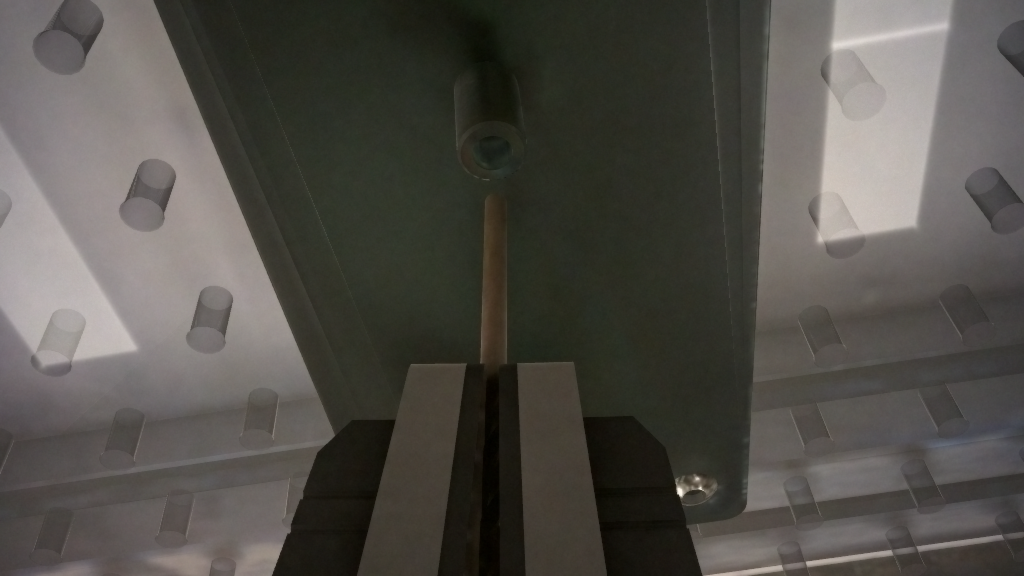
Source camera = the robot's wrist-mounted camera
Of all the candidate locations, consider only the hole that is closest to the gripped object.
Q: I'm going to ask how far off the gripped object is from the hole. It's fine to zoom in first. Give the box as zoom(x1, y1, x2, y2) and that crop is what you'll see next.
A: zoom(270, 70, 630, 430)
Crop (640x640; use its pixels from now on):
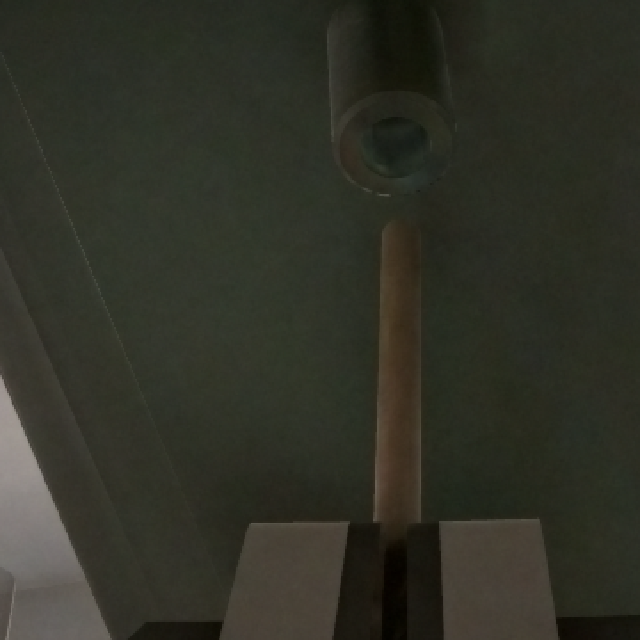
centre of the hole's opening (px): (395, 148)
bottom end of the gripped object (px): (401, 232)
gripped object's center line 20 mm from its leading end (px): (398, 449)
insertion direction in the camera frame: [-0.07, -0.66, 0.75]
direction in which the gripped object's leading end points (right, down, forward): [0.00, -0.67, 0.74]
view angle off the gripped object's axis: 37°
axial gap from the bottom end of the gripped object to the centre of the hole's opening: 2.0 mm
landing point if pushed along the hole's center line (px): (399, 214)
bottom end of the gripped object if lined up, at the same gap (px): (397, 166)
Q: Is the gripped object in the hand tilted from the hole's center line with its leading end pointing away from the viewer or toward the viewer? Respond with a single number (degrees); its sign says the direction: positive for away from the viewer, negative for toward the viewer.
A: 0
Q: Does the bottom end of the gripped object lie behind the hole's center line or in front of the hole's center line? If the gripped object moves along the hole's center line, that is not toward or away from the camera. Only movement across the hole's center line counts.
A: behind
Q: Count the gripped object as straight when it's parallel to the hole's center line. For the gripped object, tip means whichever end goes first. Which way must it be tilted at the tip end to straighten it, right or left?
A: left
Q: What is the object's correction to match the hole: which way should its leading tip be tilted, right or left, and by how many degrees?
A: Left, 4 degrees
